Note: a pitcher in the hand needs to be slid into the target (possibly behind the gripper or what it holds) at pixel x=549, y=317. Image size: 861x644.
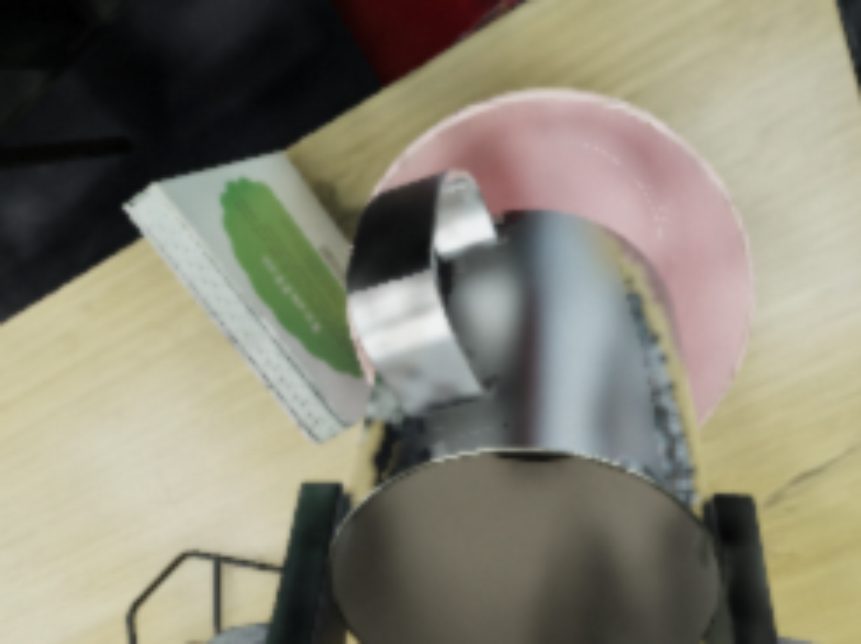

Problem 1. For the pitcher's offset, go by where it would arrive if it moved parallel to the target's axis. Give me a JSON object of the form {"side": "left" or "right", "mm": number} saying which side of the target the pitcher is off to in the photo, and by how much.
{"side": "left", "mm": 3.9}
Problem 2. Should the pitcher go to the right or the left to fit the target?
It should go to the right.
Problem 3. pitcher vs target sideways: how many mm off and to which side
3.9 mm, left
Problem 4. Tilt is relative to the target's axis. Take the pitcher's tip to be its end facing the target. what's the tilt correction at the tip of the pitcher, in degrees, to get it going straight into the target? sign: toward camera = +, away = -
-11.3°
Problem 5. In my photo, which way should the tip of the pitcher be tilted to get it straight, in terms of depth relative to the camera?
Away from the camera
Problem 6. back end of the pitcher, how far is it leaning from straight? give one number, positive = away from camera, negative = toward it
+11.3°
